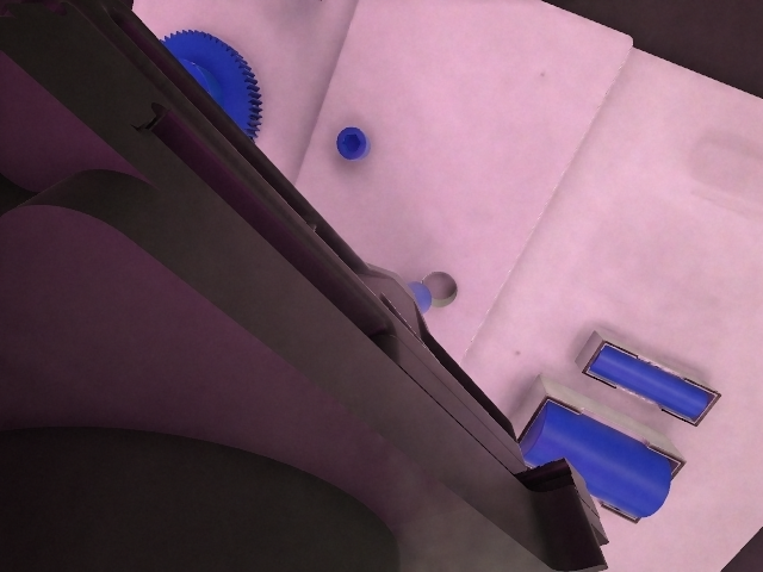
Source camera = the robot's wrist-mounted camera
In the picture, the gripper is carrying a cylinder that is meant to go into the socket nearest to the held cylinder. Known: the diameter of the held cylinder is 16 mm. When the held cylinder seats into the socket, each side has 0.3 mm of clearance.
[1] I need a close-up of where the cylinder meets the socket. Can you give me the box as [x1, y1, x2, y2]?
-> [360, 250, 490, 380]
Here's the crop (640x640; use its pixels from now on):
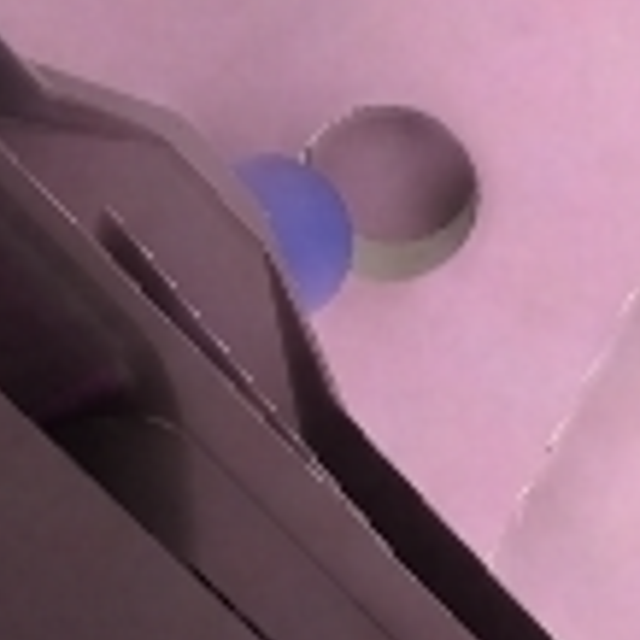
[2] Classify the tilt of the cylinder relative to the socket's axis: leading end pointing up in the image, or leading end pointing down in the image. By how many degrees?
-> Hard to tell from this view: somewhere between 11.0° up and 22.0° down. A closer look or another angle would help.
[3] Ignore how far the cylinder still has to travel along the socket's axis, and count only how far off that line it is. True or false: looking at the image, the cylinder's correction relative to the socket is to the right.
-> True
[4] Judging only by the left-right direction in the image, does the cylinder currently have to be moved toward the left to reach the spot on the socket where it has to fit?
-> No
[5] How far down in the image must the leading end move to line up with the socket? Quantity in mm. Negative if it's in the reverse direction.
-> -3.5
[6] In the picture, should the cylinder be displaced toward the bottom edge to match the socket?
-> No
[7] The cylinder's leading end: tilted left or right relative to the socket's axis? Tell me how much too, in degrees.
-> Hard to tell from this view: probably between 14.0° left and 20.0° right. I'd look again from closer, or from another side.
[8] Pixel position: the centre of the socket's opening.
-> (385, 194)
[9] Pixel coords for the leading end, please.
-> (270, 239)
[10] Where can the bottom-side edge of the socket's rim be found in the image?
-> (382, 282)
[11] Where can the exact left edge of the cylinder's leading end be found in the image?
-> (189, 233)
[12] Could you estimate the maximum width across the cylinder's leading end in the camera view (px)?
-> 172 px
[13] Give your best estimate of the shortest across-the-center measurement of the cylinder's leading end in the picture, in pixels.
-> 163 px
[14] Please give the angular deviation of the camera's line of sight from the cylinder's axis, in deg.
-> 17.5°
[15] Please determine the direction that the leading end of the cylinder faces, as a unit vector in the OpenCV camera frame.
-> [0.36, -0.07, 0.93]
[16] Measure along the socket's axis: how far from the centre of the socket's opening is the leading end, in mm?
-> Can't tell exactly from nearly end-on: roughly 0 to 12 mm. A side view would help.
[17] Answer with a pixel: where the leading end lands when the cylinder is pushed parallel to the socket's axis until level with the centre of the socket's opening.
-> (276, 226)
